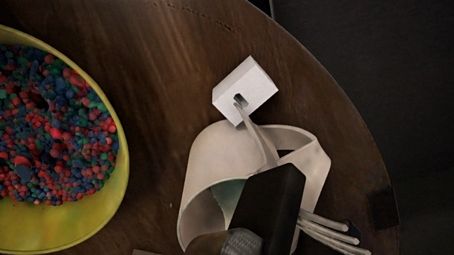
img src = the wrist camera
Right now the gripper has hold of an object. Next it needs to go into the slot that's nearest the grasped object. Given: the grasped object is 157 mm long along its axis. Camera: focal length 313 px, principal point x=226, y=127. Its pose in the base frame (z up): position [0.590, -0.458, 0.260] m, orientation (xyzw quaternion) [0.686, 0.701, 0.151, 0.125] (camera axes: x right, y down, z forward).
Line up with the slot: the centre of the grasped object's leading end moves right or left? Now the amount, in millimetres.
3 mm right
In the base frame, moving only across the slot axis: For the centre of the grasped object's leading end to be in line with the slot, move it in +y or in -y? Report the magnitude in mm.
2 mm +y
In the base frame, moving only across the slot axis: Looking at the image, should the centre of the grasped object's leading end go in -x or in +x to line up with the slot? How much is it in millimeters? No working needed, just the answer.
4 mm -x
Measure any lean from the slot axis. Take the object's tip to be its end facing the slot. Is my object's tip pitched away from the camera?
Yes.
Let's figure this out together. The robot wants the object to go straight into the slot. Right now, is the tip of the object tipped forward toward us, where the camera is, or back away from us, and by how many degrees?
Back away from us, 2 degrees.
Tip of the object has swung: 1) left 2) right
1
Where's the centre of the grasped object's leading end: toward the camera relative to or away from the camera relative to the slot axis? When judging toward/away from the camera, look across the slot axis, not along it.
Away
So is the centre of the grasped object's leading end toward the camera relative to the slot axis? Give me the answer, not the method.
No
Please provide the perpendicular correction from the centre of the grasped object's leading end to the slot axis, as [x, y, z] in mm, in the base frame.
[-3.7, 2.1, 0.0]
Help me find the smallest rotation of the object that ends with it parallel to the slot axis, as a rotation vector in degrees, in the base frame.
[5, 3, 0]
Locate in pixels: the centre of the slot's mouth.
x=241, y=100
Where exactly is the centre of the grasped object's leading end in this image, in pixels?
x=238, y=107
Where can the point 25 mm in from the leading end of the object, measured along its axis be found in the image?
x=244, y=117
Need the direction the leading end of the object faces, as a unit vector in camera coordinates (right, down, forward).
[-0.13, -0.33, 0.93]
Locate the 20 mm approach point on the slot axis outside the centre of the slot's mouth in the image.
x=243, y=109
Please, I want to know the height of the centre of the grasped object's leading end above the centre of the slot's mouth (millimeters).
3
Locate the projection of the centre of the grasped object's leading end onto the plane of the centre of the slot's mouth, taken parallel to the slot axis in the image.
x=238, y=105
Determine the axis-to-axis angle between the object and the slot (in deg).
6
